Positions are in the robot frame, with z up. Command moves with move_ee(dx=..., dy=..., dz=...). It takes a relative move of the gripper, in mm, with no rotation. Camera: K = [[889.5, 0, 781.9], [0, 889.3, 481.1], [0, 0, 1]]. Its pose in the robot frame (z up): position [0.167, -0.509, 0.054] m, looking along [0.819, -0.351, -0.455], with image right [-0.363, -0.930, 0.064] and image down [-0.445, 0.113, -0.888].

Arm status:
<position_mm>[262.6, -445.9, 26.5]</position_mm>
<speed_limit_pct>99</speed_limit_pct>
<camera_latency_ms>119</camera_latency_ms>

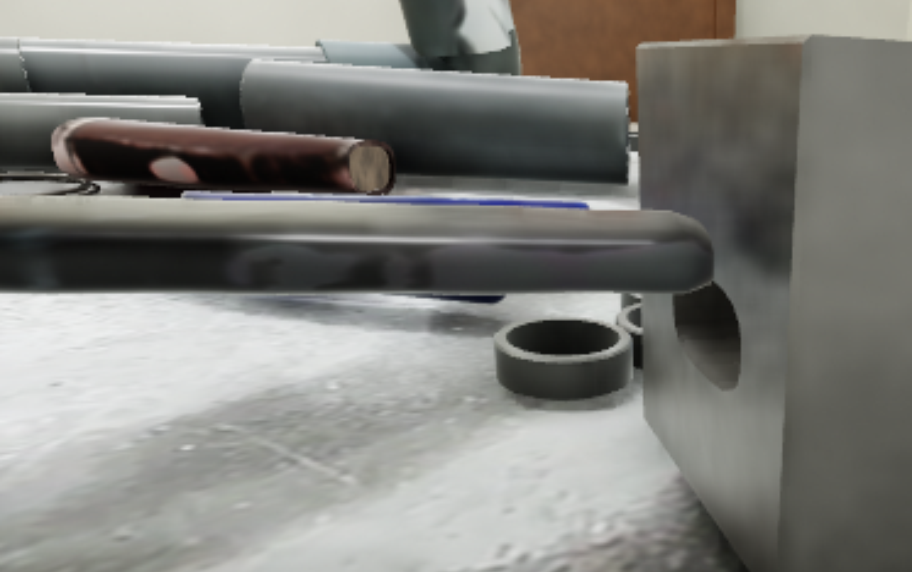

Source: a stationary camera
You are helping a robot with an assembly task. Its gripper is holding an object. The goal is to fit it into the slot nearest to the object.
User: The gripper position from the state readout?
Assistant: [262.6, -445.9, 26.5]

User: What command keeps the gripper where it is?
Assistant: move_ee(dx=0.0, dy=0.0, dz=0.0)

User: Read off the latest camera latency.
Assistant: 119 ms

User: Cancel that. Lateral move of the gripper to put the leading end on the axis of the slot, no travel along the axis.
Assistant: move_ee(dx=11.5, dy=0.0, dz=-11.1)
